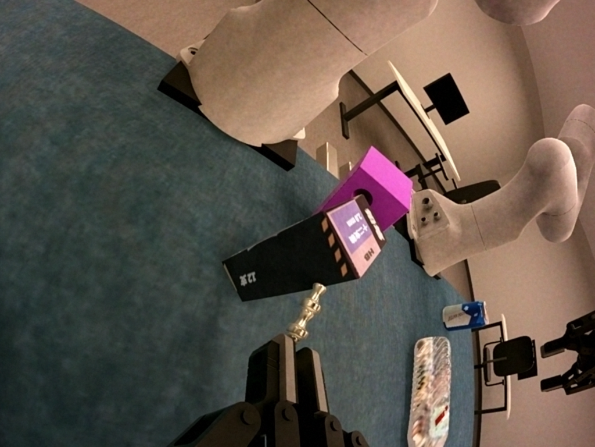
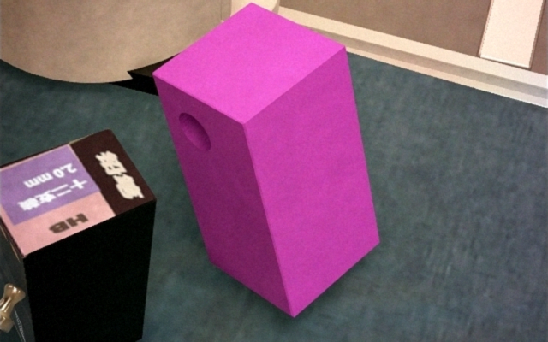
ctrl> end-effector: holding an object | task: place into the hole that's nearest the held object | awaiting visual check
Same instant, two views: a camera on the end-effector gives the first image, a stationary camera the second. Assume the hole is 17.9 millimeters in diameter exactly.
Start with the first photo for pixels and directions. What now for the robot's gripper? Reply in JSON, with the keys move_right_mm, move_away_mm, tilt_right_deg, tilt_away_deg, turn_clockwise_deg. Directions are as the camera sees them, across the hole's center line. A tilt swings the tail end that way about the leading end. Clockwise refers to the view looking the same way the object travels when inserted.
{"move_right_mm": 0.0, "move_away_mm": -6.7, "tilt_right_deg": 0, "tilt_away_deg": -22, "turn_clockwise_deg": 0}
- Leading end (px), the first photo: (321, 284)
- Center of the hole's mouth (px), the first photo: (361, 198)
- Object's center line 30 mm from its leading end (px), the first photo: (296, 332)
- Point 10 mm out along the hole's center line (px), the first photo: (359, 204)
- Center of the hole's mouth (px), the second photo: (194, 132)
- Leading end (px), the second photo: (17, 286)
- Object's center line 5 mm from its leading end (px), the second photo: (10, 298)
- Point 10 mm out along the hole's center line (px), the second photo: (175, 146)
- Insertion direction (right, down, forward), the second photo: [0.70, -0.57, 0.43]
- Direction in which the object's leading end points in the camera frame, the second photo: [0.51, -0.83, 0.23]
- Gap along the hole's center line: 91 mm
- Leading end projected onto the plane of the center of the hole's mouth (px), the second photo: (201, 146)
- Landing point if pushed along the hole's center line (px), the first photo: (359, 205)
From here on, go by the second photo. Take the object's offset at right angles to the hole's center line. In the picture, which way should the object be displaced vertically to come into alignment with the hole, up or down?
Up
